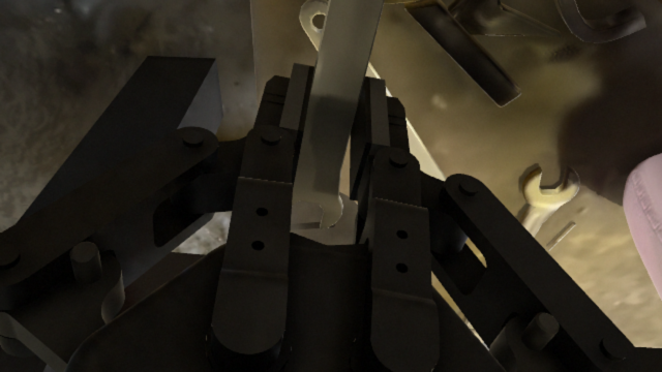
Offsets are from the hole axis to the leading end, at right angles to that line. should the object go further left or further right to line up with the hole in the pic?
further left

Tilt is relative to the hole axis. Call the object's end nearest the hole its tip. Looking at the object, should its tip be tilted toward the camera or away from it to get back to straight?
toward

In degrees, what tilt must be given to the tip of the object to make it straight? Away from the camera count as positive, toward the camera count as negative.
-11°

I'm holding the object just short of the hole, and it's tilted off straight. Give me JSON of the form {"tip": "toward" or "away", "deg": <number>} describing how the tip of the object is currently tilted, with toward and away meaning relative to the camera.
{"tip": "away", "deg": 11}

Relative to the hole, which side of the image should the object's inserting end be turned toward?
Right

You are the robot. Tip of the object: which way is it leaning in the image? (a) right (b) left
b

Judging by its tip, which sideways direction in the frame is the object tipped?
Left

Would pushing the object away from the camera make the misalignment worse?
No
